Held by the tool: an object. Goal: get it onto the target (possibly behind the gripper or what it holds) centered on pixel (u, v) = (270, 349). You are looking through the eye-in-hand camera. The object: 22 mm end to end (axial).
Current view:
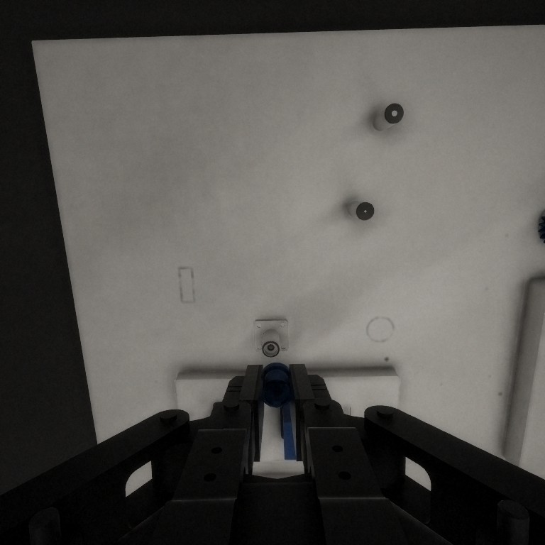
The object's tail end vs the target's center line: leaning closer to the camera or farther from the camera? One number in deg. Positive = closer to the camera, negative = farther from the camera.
1

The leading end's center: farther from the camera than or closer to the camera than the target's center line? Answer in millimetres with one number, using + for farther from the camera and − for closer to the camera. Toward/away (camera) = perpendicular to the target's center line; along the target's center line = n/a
10

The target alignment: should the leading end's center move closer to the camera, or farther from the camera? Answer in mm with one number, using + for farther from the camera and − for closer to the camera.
-10

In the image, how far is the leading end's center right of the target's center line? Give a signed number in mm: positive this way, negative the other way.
3
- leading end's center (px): (276, 376)
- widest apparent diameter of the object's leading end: 31 px
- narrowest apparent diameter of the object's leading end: 28 px
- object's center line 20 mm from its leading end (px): (276, 401)
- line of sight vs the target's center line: 26 degrees
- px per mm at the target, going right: 2.1
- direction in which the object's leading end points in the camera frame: [0.00, -0.22, 0.98]
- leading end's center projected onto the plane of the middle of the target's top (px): (276, 368)
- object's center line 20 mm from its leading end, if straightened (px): (276, 401)
